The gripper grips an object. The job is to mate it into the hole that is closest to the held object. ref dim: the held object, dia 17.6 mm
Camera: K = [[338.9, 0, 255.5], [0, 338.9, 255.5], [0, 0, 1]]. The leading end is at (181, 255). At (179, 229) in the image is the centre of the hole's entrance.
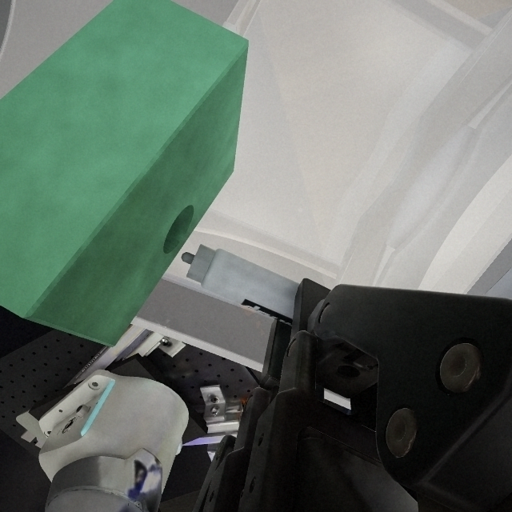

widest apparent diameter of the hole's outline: 55 px
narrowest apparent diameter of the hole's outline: 16 px
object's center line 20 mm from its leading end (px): (227, 275)
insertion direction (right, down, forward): [-0.88, -0.48, 0.05]
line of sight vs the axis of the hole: 74°
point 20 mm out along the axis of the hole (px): (225, 255)
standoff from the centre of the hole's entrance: 3.6 mm
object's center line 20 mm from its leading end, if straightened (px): (225, 279)

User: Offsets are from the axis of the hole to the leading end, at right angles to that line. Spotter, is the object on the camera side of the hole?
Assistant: No

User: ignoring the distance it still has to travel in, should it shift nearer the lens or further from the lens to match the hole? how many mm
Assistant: nearer the lens, 8.2 mm

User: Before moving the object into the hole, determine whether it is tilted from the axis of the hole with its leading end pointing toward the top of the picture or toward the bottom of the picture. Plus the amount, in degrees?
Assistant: 5° down

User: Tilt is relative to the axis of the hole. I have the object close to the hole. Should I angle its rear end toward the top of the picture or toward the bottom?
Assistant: Bottom

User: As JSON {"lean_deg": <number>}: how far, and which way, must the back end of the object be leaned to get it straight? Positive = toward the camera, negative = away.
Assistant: {"lean_deg": 11}

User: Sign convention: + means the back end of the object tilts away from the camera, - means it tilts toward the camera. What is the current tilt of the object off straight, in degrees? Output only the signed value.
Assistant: +11

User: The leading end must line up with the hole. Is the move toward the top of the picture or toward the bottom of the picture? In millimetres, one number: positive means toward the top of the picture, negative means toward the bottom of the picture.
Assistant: 8.1

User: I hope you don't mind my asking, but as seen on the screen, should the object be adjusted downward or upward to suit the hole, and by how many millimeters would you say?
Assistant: Upward, 8.1 mm
